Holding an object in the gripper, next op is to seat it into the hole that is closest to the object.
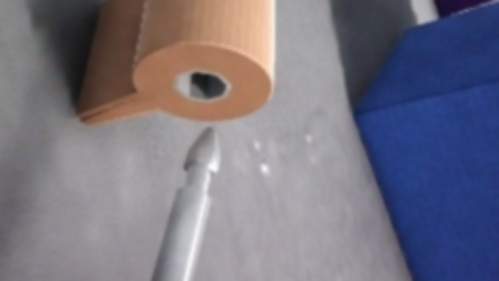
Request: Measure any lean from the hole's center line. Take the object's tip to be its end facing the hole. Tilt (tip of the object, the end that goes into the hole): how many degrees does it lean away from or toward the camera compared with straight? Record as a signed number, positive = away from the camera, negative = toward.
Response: 10°
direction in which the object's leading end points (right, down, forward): [0.22, -0.70, 0.68]
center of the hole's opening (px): (202, 86)

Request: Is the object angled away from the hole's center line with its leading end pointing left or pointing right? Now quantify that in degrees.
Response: 8 degrees right

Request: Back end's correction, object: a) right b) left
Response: a
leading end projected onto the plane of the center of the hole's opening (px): (213, 91)
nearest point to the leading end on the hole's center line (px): (198, 125)

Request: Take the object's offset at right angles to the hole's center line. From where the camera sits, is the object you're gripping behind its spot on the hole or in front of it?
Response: Behind

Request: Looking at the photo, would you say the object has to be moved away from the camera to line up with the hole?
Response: No
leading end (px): (210, 130)

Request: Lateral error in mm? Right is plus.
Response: 3 mm

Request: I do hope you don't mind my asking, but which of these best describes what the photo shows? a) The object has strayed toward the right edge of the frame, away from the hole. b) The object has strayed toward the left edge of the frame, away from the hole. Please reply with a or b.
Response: a
